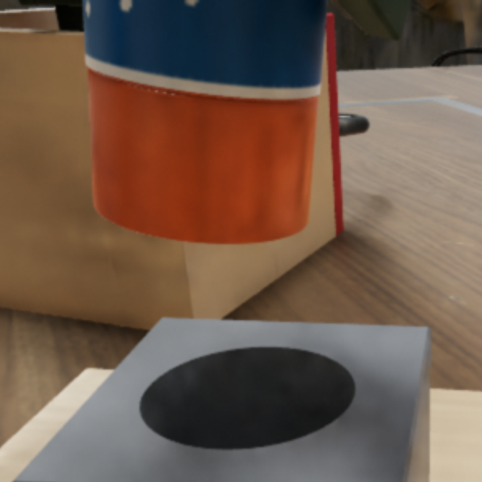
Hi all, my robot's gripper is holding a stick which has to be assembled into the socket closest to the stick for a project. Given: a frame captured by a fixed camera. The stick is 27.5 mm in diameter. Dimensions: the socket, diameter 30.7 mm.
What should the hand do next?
Tilt the stick's tail end 8° to the left, pivoting on its bottom. Move the stick 3 mm to the right and 3 mm toward the viewer. Then guide it straight in.
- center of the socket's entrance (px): [250, 392]
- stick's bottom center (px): [205, 211]
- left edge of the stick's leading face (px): [93, 203]
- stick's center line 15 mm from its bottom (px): [207, 93]
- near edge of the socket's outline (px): [258, 447]
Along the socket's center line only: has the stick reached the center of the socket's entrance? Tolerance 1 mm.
no
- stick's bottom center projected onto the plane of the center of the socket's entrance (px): [227, 385]
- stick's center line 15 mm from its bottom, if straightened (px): [189, 92]
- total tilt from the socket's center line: 8°
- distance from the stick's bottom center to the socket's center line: 4 mm
